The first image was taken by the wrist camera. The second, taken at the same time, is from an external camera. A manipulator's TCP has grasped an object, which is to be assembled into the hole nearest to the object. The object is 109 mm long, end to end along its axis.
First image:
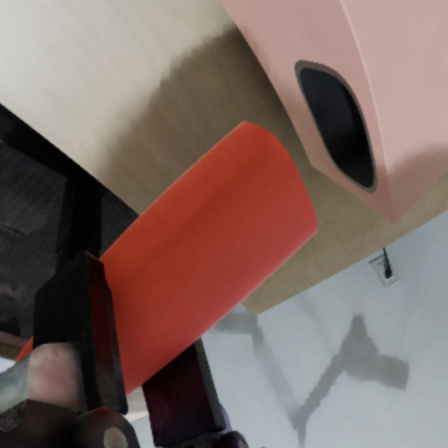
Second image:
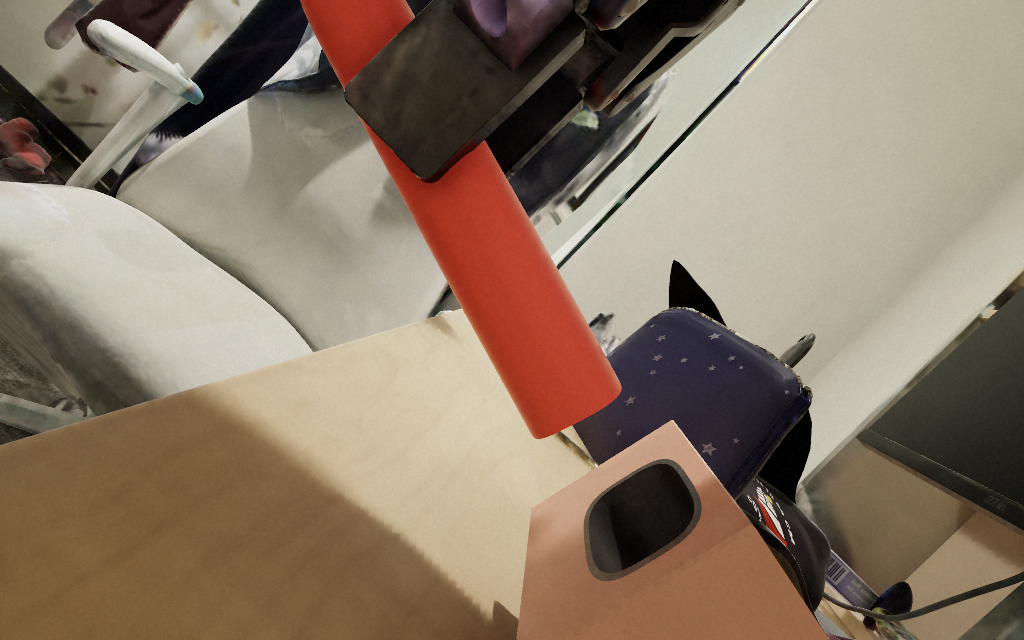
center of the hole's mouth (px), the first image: (340, 132)
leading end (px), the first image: (284, 181)
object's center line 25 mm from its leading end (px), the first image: (218, 241)
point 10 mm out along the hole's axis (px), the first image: (318, 150)
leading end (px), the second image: (576, 404)
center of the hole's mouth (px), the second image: (636, 511)
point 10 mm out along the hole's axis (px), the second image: (609, 470)
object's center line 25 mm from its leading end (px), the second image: (516, 295)
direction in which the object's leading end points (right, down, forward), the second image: [0.48, 0.88, 0.00]
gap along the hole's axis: 24.6 mm
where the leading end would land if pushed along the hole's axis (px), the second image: (643, 504)
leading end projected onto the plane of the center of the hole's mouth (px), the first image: (343, 131)

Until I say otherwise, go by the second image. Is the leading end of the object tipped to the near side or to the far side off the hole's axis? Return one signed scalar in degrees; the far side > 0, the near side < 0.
-1

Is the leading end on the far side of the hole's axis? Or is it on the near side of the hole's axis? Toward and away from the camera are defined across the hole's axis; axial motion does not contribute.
far side

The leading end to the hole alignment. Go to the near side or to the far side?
near side

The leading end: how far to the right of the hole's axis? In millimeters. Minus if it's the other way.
+1.9

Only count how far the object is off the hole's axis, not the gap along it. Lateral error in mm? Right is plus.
1.9 mm

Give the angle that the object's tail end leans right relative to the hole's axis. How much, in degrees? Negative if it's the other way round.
+5

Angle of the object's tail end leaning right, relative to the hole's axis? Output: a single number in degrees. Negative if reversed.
+5
